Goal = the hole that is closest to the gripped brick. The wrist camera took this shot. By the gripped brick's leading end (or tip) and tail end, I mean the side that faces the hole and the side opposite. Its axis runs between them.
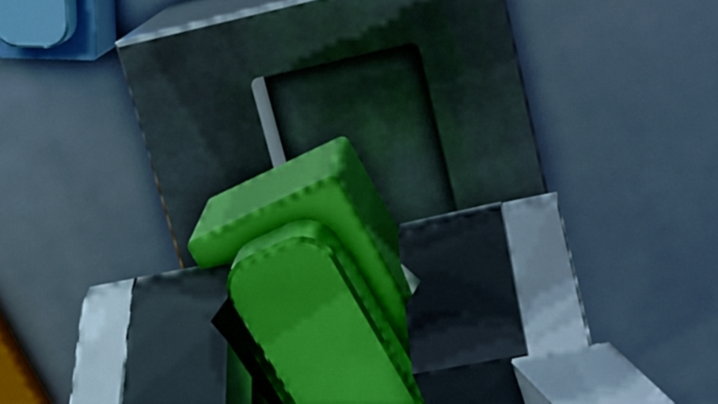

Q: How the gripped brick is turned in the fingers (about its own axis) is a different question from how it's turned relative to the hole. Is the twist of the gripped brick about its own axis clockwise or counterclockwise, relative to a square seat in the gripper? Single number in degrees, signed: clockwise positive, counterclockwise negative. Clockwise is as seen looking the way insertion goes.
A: -13
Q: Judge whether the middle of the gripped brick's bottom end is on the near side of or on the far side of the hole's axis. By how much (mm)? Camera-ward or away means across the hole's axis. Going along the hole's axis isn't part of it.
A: far side, 1.9 mm
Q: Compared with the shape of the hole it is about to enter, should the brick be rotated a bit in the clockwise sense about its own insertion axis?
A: Yes
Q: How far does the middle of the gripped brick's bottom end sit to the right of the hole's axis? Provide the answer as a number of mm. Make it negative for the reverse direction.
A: -0.1
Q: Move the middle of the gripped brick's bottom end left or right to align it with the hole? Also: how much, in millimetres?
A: right, 0.1 mm
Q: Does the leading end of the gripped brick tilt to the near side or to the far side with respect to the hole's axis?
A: near side
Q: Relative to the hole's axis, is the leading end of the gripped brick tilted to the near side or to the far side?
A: near side
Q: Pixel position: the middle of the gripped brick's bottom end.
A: [349, 297]
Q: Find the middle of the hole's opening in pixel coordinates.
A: [368, 201]
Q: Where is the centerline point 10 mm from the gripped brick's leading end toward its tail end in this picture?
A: [340, 347]
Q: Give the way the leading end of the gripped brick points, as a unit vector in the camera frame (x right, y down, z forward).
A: [0.11, -0.33, 0.94]
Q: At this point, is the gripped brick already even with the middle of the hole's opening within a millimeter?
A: no
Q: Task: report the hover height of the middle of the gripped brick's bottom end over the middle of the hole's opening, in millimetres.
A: 25.7 mm
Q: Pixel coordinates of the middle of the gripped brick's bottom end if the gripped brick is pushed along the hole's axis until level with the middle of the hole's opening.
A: [365, 215]
